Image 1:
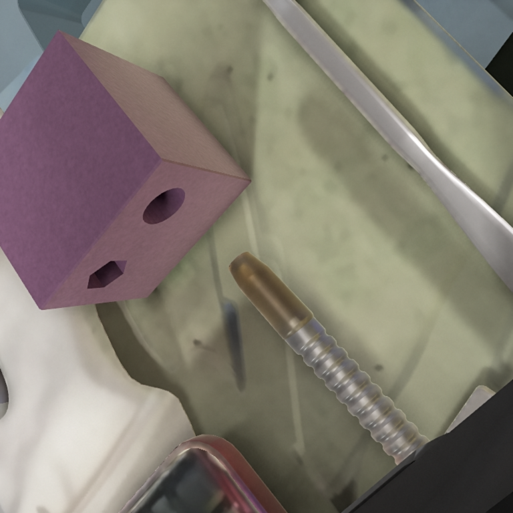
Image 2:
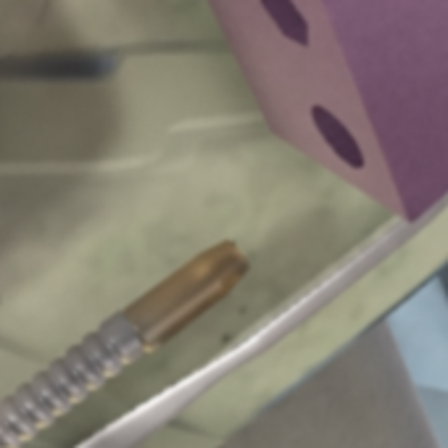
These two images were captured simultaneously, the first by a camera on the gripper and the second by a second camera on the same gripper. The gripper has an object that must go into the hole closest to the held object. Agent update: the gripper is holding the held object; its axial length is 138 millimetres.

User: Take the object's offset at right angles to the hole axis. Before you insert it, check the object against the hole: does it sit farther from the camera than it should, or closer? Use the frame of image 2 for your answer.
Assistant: Farther

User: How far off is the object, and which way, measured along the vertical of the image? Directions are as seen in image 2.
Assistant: 4.6 mm toward the bottom

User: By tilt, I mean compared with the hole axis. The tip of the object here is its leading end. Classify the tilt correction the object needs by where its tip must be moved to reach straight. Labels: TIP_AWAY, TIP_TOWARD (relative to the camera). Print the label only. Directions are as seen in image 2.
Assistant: TIP_AWAY
